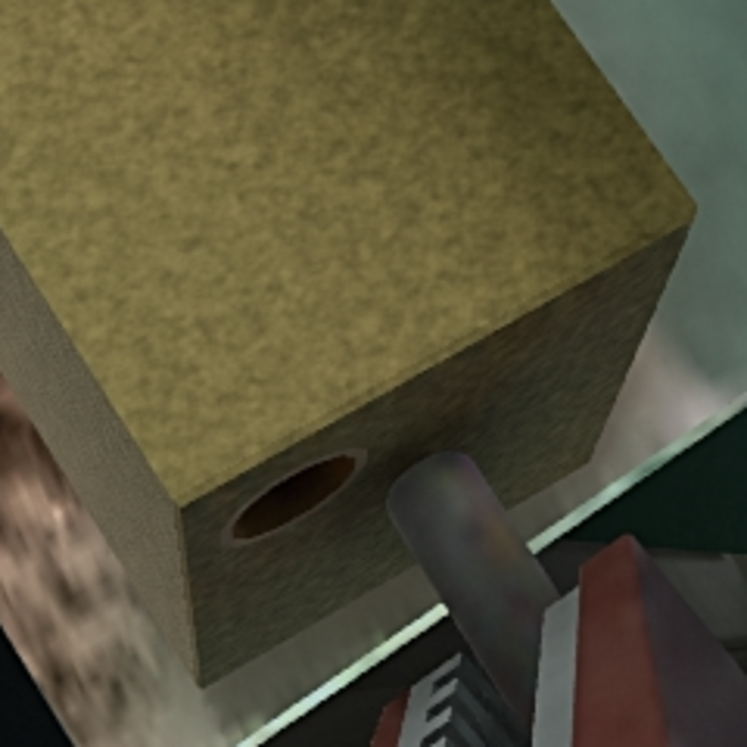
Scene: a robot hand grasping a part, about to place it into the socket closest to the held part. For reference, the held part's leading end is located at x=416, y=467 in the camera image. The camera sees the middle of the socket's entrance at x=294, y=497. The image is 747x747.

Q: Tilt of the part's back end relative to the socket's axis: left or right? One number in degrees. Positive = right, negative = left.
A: +0.6
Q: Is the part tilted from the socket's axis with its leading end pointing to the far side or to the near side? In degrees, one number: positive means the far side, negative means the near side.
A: -0.2
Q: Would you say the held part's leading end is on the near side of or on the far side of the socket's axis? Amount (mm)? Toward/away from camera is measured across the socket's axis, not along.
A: 7.1 mm to the far side
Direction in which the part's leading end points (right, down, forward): [-0.55, -0.81, 0.19]
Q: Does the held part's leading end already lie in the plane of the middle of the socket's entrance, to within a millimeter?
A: Yes
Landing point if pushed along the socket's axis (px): x=410, y=458
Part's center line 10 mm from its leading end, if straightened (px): x=500, y=595
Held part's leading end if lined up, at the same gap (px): x=300, y=507
